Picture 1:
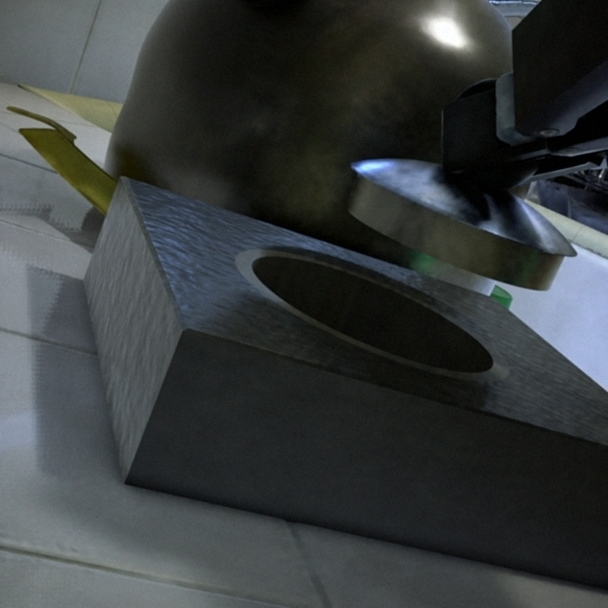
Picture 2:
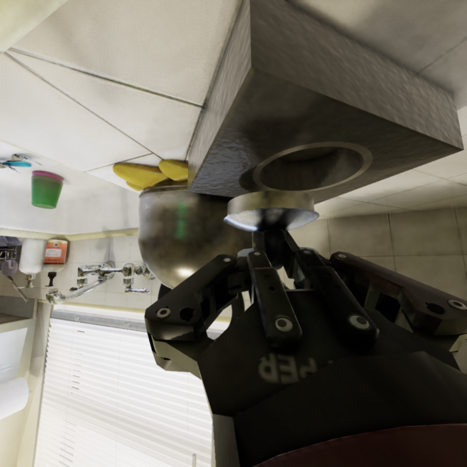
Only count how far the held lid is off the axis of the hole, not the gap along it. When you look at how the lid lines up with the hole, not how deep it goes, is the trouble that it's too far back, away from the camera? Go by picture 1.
Yes
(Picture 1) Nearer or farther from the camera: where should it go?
nearer
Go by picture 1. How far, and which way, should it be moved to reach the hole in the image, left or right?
12.7 mm left
